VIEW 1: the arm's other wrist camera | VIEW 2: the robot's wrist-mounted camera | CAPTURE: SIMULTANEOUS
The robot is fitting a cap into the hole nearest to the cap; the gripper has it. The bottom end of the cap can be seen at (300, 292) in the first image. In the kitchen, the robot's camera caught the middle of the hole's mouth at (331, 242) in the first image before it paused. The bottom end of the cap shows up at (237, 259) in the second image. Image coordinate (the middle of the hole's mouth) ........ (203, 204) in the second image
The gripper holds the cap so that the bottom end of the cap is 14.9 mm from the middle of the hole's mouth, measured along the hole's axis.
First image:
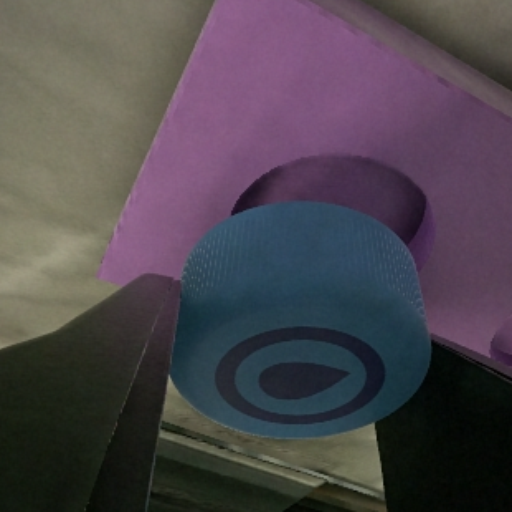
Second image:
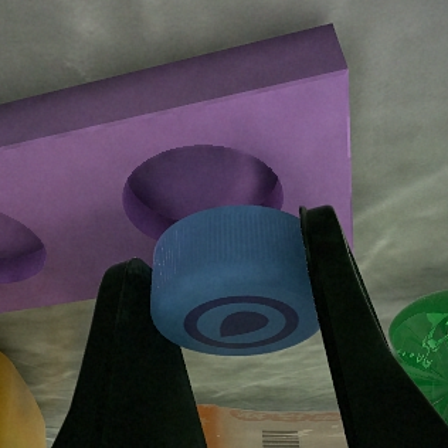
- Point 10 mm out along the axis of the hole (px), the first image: (335, 286)
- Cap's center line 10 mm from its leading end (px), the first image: (301, 352)
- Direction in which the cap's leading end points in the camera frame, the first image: [-0.06, -0.64, 0.76]
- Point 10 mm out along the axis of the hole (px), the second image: (203, 241)
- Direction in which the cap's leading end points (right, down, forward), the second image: [-0.01, -0.78, 0.63]
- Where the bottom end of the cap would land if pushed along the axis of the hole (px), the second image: (233, 202)
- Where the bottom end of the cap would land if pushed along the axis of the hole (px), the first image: (300, 224)

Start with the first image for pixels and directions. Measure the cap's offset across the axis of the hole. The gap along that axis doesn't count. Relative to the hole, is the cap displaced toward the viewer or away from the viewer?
Toward the viewer

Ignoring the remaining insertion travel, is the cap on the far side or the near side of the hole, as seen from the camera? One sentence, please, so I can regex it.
It is on the near side.

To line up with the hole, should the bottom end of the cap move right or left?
Right
